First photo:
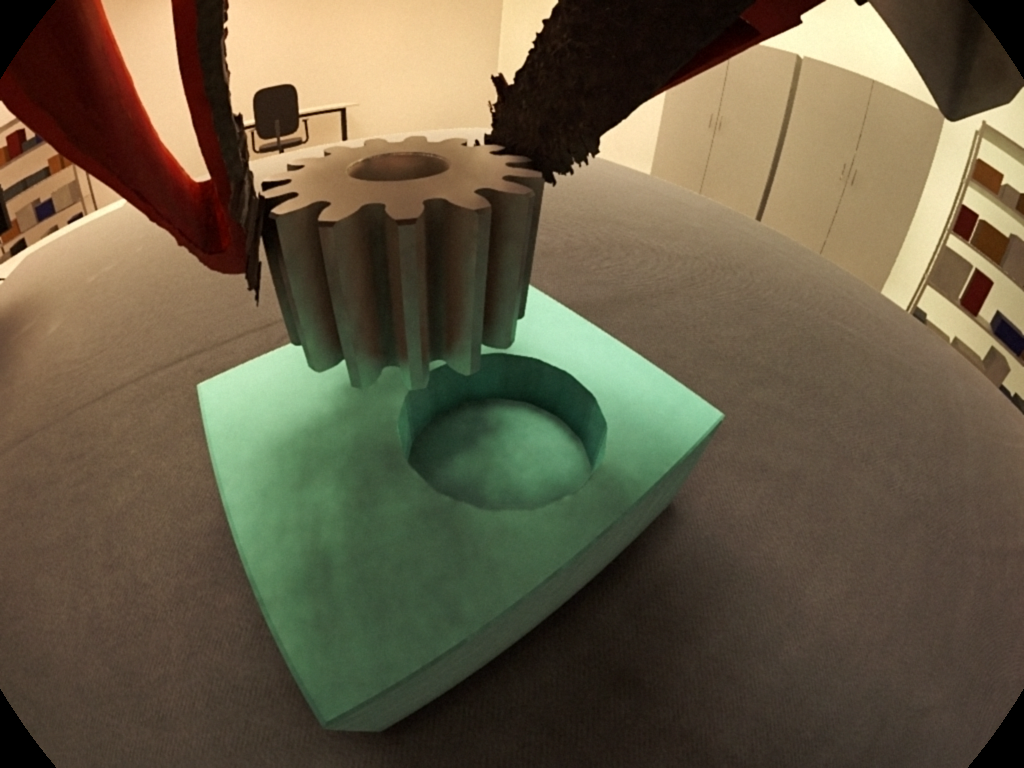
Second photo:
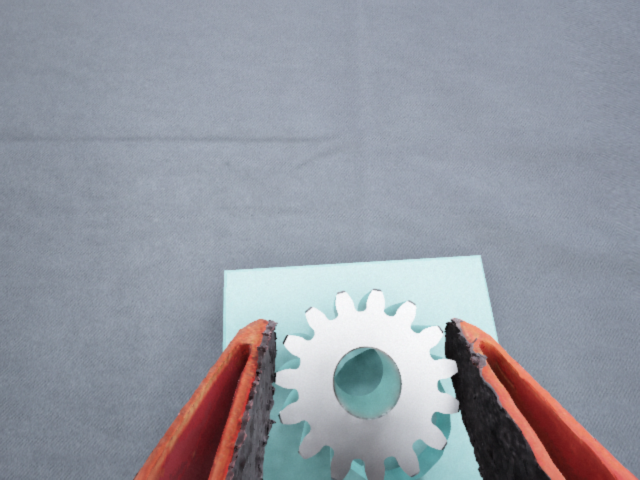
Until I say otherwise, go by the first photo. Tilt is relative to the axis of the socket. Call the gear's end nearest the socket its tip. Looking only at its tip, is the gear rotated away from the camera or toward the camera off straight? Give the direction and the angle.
Away from the camera, 4°
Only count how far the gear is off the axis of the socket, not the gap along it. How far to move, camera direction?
6.7 mm toward the camera.
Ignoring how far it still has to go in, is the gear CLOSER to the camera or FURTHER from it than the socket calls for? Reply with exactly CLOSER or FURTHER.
FURTHER
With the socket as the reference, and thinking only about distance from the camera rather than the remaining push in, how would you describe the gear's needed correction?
Closer to the camera
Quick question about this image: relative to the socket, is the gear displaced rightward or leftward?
It's displaced leftward.
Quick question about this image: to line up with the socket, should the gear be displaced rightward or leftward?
It should be displaced rightward.
